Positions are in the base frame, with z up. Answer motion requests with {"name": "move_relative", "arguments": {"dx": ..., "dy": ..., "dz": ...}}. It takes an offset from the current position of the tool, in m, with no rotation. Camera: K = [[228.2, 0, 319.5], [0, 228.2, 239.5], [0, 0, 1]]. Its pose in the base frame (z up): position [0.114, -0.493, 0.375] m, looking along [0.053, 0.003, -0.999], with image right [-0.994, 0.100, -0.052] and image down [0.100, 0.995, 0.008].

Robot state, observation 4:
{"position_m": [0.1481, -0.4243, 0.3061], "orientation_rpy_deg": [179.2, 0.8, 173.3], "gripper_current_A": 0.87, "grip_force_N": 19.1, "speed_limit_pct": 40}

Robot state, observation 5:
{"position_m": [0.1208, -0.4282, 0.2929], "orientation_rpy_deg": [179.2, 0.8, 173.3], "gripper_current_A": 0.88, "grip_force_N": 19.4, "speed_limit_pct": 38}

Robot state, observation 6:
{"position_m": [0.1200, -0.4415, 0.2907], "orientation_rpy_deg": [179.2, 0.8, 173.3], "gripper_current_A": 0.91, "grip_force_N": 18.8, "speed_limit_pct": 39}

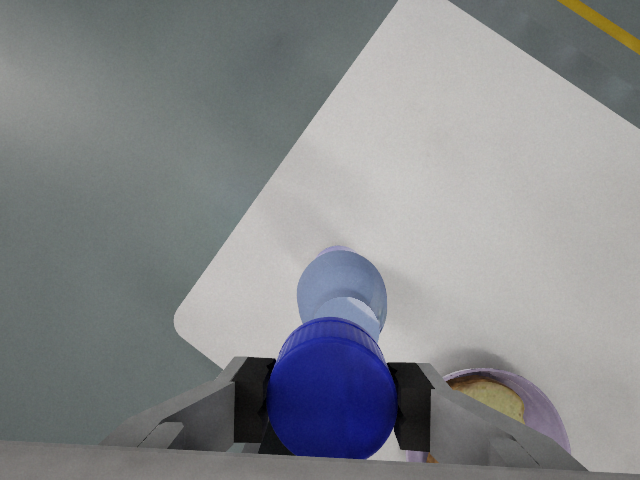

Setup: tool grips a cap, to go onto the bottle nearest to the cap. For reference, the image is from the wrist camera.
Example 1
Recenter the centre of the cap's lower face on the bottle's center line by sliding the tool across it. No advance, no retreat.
{"name": "move_relative", "arguments": {"dx": -0.0078, "dy": -0.0014, "dz": 0.0000}}

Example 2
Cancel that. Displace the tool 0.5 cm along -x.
{"name": "move_relative", "arguments": {"dx": -0.0050, "dy": 0.0000, "dz": 0.0000}}
